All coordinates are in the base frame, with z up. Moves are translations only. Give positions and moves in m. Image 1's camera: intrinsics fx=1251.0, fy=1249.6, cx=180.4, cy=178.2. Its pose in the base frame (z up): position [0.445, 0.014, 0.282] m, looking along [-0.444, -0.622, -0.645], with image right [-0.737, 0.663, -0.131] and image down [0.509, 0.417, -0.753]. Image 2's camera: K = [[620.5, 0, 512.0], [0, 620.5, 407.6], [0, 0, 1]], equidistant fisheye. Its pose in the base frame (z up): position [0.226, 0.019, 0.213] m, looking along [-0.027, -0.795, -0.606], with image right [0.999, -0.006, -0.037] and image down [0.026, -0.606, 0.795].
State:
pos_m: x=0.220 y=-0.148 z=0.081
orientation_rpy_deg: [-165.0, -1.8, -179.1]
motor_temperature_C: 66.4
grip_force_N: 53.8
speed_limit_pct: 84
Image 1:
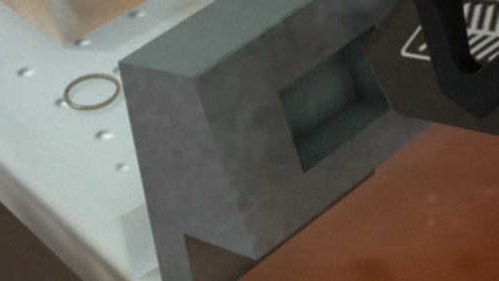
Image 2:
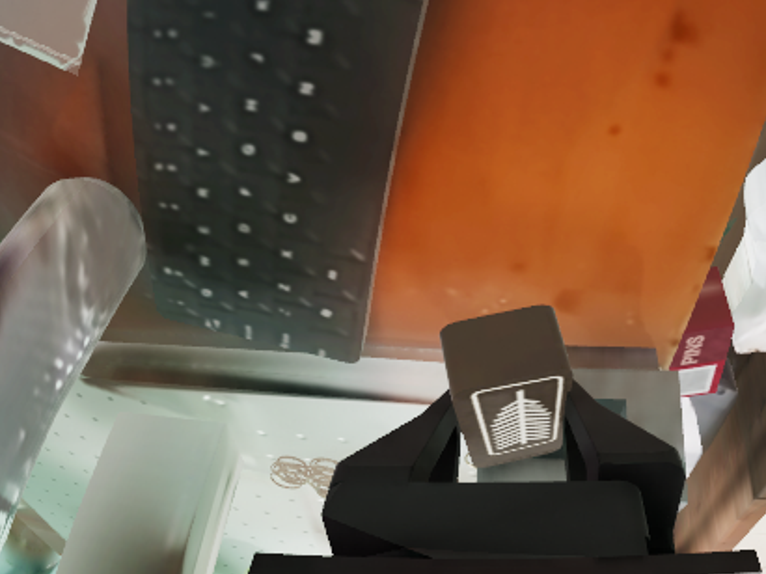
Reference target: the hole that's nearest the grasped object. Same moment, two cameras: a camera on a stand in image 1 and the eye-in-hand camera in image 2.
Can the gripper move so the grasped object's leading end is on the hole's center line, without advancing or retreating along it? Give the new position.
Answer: x=0.247 y=-0.147 z=0.077
